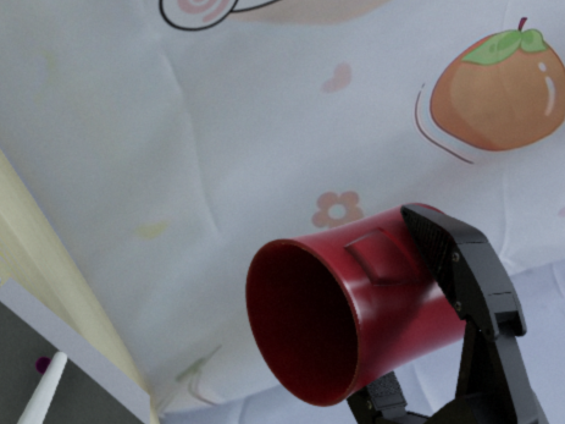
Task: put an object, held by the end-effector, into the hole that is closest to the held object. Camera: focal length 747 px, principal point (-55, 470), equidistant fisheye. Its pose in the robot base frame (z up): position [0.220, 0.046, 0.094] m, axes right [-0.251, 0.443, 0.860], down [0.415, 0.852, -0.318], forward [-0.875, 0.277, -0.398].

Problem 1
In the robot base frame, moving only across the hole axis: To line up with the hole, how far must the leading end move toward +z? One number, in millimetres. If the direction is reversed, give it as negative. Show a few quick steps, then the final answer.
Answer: Move to the right ≈ -3.7 mm, along [0.00, 0.72, 0.69]
Move further from the camera ≈ 6.7 mm, along [0.00, 0.69, -0.72]
z: -3.7 × 0.69 + 6.7 × -0.72 = -7.4 mm
So: -7.4
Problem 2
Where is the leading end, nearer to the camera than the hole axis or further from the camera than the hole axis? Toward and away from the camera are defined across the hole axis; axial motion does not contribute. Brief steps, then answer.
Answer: Leading end at (61, 357), hole at (44, 365)
Gap along the axis ≈ 6.1 mm
Pushed straight in, it lands at (63, 351)
Its miss has a component of 20.2 px nearer to the camera
Scale that way ≈ 3.03 px/mm
Offset = 20.2 / 3.03 = 6.7 mm
So: nearer
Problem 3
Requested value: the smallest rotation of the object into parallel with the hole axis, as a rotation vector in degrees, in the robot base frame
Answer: [0, -1, 1]
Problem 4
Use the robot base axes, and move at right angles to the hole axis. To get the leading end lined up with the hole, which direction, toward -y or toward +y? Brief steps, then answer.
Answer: Move to the right ≈ -3.7 mm, along [0.00, 0.72, 0.69]
Move further from the camera ≈ 6.7 mm, along [0.00, 0.69, -0.72]
y: -3.7 × 0.72 + 6.7 × 0.69 = 2.0 mm
So: +y
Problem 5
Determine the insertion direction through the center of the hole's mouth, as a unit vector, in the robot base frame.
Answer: [-1.00, 0.00, 0.00]
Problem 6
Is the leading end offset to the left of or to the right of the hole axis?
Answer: right
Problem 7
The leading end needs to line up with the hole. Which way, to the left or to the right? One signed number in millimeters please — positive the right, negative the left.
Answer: -3.7
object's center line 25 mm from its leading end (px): (49, 381)
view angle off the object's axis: 17°
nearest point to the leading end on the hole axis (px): (42, 371)
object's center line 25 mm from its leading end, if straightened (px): (51, 382)
